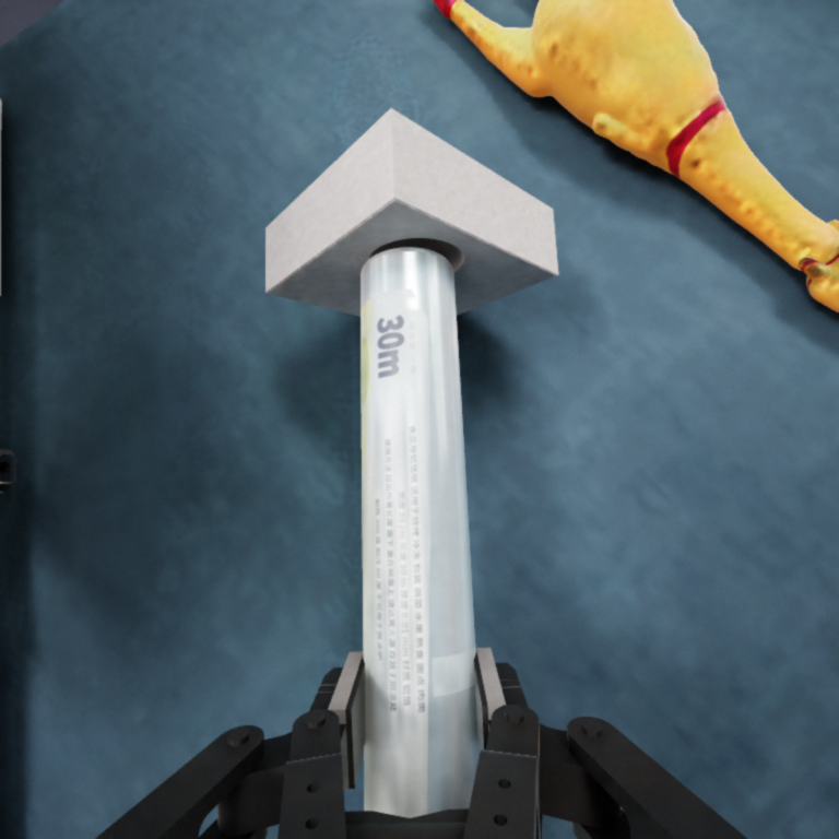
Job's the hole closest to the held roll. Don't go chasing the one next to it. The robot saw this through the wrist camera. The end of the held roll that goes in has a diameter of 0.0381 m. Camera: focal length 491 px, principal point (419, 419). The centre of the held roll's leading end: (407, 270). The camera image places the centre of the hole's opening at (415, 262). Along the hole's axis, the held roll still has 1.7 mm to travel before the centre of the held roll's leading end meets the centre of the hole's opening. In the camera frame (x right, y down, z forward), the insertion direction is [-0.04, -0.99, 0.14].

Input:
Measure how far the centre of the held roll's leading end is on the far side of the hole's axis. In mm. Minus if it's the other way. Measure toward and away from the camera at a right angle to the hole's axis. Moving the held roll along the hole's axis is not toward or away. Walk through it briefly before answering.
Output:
Leading end at (407, 270), hole at (415, 262)
Gap along the axis ≈ 1.7 mm
Pushed straight in, it lands at (407, 266)
Its miss has a component of 3.8 px to the far side
Scale that way ≈ 1.12 px/mm
Offset = 3.8 / 1.12 = 3.4 mm
Answer: 3.4
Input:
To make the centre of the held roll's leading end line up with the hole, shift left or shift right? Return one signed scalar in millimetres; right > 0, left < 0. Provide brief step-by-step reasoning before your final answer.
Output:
Leading end at (407, 270), hole at (415, 262)
Gap along the axis ≈ 1.7 mm
Pushed straight in, it lands at (407, 266)
Its miss has a component of 8.9 px left
Scale that way ≈ 2.46 px/mm
Offset = 8.9 / 2.46 = 3.6 mm
Answer: 3.6
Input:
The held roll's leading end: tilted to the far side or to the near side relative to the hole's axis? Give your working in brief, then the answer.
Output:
Leading end at (407, 270)
50 mm back along its center line: (411, 387)
If it were straight, that would be at (412, 390)
The difference has a component of 2.3 px to the near side
At about 0.53 px/mm, that's 2.3 / 0.53 = 4.3 mm
Its tail end leans asin(4.3 / 50) = 5° that way, so its leading end points to the far side
Answer: far side
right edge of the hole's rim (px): (464, 260)
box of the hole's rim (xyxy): [367, 238, 464, 282]
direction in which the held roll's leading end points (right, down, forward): [-0.04, -0.97, 0.23]
